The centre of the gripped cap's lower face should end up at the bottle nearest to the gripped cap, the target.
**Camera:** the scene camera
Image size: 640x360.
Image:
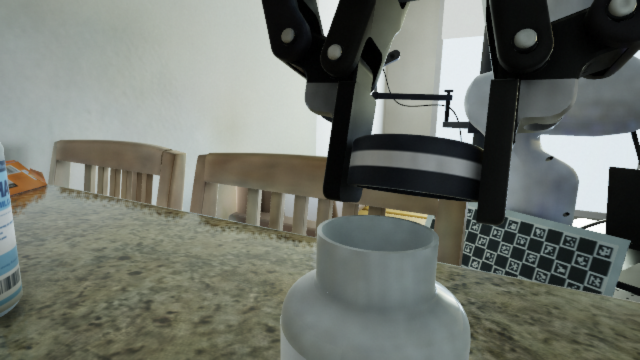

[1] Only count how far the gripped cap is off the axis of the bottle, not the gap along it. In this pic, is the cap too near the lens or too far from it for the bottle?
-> Too far

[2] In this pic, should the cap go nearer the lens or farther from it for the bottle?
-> Nearer

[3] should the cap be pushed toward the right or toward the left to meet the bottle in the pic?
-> toward the left

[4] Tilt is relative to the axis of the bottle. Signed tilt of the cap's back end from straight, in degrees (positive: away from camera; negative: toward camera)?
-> +13°

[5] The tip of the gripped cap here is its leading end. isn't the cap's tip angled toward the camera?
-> yes

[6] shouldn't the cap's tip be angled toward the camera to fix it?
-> no

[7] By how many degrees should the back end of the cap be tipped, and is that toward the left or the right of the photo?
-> 4°, toward the left.

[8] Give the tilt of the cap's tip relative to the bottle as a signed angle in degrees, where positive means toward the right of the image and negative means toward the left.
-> -4°
